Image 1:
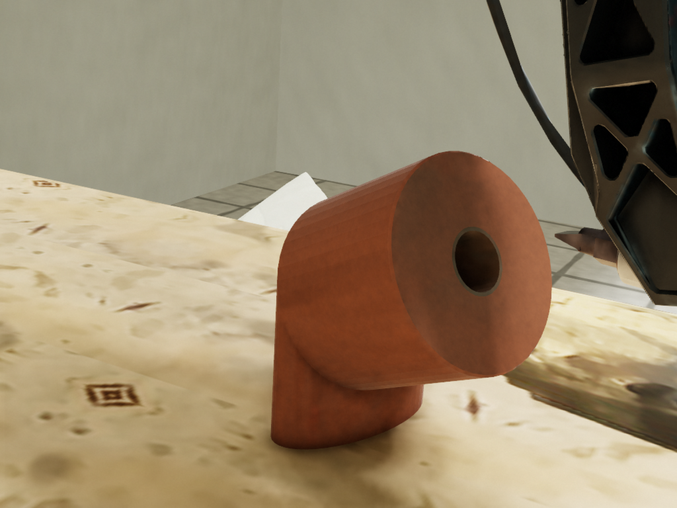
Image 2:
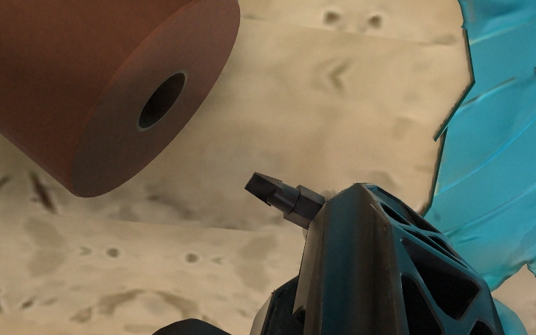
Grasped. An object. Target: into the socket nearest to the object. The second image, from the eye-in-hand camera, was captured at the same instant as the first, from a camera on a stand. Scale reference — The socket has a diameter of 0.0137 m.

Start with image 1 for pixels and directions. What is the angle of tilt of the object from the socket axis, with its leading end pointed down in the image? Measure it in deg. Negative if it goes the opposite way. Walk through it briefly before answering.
Leading end at [560, 233]
10 mm back along its center line: [606, 245]
If it were straight, that would be at [604, 222]
The difference has a component of 22.7 px down in the image
At about 5.43 px/mm, that's 22.7 / 5.43 = 4.2 mm
Its back end leans asin(4.2 / 10) = 25° that way, so its leading end points up in the image
So: -25
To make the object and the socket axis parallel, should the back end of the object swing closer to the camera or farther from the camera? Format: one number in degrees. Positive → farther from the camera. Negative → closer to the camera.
-1
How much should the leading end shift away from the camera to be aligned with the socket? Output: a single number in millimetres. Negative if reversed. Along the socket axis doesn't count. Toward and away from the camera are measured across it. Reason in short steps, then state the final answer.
Image 1: leading end at [560, 233], socket at [477, 261]
Image 2: leading end at [249, 180], socket at [162, 100]
Let g be the gap along the axis, d the offset away from image 1's camera, and s the offset downward in image 1
s ≈ -1.2 mm
In image 1 it looks 16.7 mm out along the axis: 0.74 g + 0.67 d = 16.7
In image 2 it looks 22.2 mm out along the axis: 0.95 g - 0.14 d + 0.28 s = 22.2
Solving: g = 23.6 mm, d = -1.1 mm
So: 1.1
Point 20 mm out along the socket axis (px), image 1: [551, 242]
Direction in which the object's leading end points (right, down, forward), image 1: [-0.65, -0.23, 0.72]
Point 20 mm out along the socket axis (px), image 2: [240, 162]
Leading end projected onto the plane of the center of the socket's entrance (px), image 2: [156, 106]
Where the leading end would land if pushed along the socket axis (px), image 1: [472, 256]
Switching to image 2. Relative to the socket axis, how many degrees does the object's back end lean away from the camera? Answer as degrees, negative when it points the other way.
22
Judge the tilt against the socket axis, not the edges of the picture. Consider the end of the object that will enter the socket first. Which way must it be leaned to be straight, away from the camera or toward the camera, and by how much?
Away from the camera, 22°
